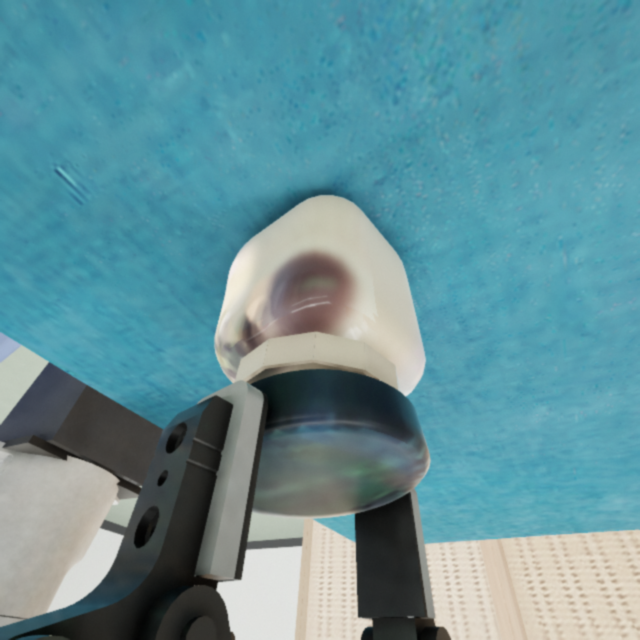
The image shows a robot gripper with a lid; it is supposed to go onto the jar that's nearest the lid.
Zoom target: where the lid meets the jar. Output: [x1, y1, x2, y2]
[60, 210, 450, 600]
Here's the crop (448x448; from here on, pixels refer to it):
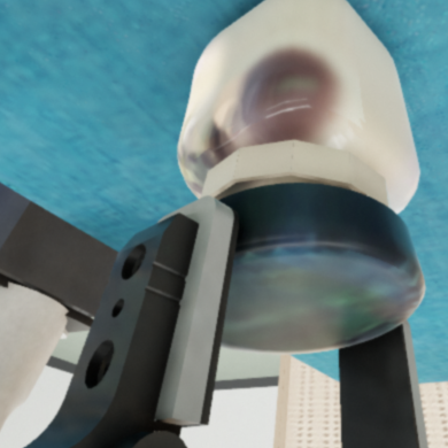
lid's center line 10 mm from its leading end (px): x=291, y=295
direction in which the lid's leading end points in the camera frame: [-0.03, -0.68, 0.74]
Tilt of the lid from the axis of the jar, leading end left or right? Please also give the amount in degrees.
left, 5°
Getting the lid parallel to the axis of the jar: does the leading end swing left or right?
right
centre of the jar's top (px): x=294, y=234
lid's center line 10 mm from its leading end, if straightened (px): x=287, y=295
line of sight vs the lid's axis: 61°
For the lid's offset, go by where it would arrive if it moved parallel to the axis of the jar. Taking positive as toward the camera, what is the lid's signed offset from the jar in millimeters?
+5.2 mm
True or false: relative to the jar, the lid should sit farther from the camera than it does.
True
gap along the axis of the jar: 11.0 mm
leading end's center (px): x=290, y=259
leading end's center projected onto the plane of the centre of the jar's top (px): x=293, y=225
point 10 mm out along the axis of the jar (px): x=292, y=265
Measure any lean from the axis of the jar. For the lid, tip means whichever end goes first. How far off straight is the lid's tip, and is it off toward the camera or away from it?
3°, away from the camera
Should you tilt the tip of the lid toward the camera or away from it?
toward
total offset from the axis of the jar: 5.3 mm
